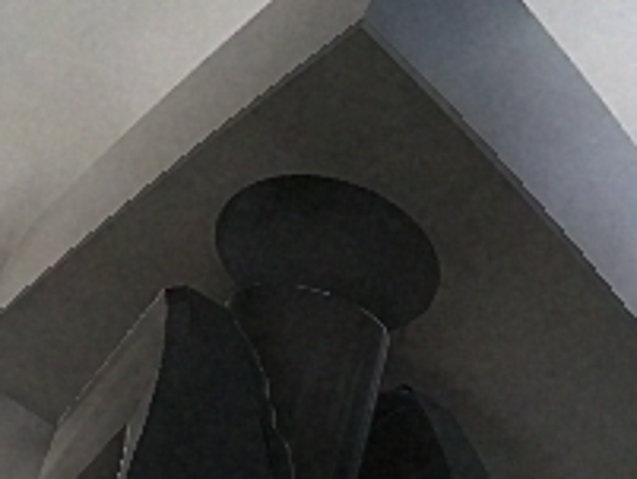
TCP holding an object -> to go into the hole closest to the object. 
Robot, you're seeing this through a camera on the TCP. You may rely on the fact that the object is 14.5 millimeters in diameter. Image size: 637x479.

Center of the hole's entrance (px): [325, 263]
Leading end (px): [308, 325]
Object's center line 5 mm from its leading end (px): [293, 378]
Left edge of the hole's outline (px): [215, 228]
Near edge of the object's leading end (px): [321, 288]
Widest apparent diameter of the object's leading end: 168 px
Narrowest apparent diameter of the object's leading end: 70 px
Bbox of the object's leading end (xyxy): [226, 281, 391, 362]
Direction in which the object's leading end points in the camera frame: [0.27, -0.87, 0.42]
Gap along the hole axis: 3.1 mm
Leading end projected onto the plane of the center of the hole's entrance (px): [316, 298]
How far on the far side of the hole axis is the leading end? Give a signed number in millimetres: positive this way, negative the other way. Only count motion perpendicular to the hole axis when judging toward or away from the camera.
+4.9
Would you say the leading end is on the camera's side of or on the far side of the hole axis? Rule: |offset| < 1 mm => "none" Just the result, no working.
Far side
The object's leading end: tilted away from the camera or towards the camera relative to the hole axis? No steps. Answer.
Towards
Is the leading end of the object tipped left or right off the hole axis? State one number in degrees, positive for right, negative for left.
-3
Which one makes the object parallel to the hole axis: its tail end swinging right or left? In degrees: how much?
3° left
